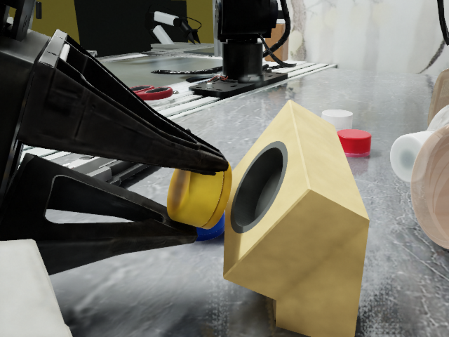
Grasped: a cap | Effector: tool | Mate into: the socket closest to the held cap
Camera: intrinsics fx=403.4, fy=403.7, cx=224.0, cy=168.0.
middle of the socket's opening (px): [257, 186]
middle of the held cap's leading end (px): [215, 194]
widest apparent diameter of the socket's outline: 86 px
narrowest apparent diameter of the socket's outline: 33 px
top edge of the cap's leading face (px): [226, 159]
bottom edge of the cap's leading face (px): [204, 228]
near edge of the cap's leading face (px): [228, 201]
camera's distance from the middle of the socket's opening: 15.6 cm
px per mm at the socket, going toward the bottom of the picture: 2.6
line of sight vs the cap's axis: 68°
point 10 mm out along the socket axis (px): [235, 175]
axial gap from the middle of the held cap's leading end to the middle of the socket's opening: 8.0 mm
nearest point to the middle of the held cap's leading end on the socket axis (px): [239, 177]
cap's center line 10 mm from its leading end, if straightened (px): [194, 184]
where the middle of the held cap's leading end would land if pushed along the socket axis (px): [231, 201]
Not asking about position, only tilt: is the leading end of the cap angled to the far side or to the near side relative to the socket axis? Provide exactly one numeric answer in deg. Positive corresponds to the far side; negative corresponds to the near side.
5
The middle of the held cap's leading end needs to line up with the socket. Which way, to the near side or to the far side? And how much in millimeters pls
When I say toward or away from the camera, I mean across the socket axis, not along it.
18.5 mm to the near side
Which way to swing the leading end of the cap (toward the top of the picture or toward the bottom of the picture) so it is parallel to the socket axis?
down
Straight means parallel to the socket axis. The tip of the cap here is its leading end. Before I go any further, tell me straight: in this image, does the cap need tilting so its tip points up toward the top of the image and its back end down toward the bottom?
No
